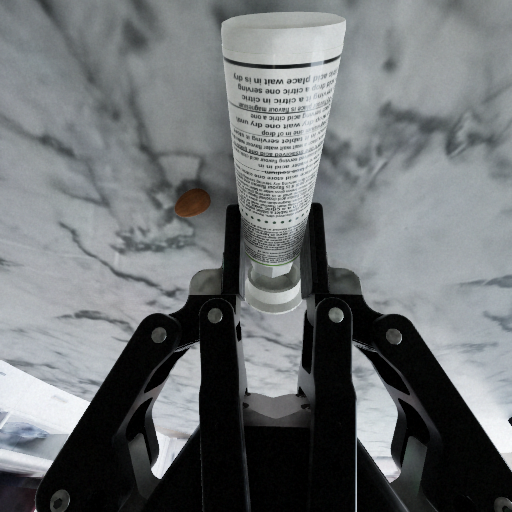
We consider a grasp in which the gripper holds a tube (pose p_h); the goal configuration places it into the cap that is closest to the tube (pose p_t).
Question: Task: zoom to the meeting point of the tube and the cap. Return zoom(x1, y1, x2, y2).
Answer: zoom(130, 80, 400, 350)
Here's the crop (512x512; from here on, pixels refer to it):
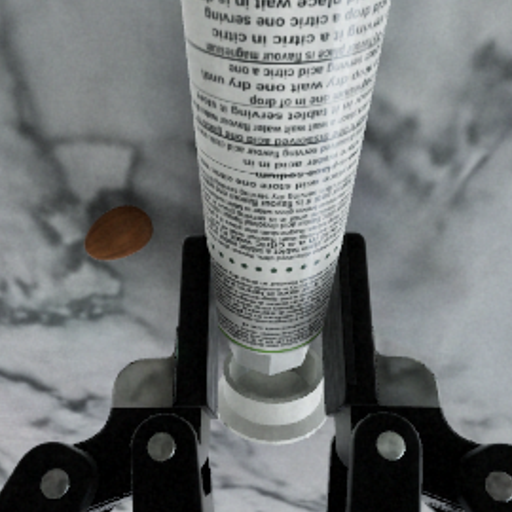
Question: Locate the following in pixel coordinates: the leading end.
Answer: (268, 340)
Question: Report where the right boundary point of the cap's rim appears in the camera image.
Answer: (317, 368)
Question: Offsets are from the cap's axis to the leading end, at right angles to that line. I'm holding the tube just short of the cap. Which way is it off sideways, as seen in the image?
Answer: Left.
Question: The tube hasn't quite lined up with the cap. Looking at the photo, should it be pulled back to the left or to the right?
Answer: It should be pulled back to the right.
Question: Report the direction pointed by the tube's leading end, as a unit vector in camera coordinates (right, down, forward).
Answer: [0.03, 0.63, 0.78]
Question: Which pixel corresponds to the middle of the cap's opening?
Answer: (272, 366)
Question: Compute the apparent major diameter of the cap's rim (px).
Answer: 87
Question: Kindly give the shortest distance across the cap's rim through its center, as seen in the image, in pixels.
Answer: 59
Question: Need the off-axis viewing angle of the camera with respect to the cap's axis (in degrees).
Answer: 47.7
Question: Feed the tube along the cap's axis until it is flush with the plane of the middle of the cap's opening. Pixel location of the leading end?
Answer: (268, 360)
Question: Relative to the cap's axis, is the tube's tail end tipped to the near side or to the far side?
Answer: Near side
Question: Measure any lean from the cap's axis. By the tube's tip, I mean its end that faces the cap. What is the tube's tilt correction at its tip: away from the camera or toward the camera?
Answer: The tip needs 13.0° toward the camera.
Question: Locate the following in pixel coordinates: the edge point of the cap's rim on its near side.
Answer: (272, 399)
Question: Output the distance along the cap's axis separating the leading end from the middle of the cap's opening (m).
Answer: 0.0077
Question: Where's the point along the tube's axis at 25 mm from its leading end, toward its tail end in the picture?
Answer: (272, 274)
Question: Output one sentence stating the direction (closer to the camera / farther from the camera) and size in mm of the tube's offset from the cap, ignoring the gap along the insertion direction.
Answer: The tube is 2.5 mm farther from the camera.
